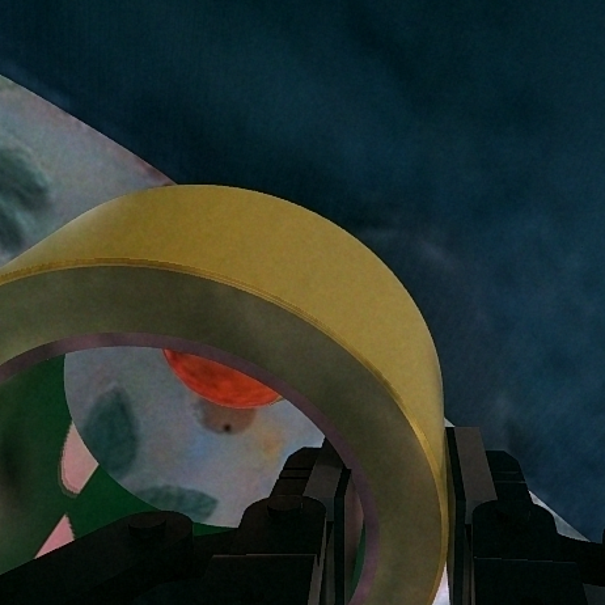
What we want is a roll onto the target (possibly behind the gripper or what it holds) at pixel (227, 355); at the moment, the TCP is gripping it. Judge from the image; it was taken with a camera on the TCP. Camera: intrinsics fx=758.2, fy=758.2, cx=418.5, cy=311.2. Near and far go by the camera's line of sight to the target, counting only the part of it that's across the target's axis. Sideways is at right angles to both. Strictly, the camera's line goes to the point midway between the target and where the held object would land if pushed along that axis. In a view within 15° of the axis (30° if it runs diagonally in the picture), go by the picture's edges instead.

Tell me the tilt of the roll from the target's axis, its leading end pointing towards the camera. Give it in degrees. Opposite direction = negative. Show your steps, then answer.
If it were straight, the roll would be seen about 30° from end-on
It's seen about 33° from end-on
Its tail end leans 33 - 30 = 3° farther from the camera, so its leading end points closer to the camera
Answer: 3
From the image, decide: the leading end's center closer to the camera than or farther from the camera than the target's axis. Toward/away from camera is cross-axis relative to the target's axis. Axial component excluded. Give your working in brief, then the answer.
Leading end at (223, 400), target at (227, 355)
Gap along the axis ≈ 17.5 mm
Pushed straight on, it lands at (239, 369)
Its miss has a component of 6.6 px farther from the camera
Scale that way ≈ 3.51 px/mm
Offset = 6.6 / 3.51 = 1.9 mm
Answer: Farther
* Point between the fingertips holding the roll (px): (403, 485)
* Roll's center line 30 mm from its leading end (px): (186, 476)
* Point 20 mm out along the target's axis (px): (206, 390)
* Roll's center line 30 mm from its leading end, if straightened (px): (186, 469)
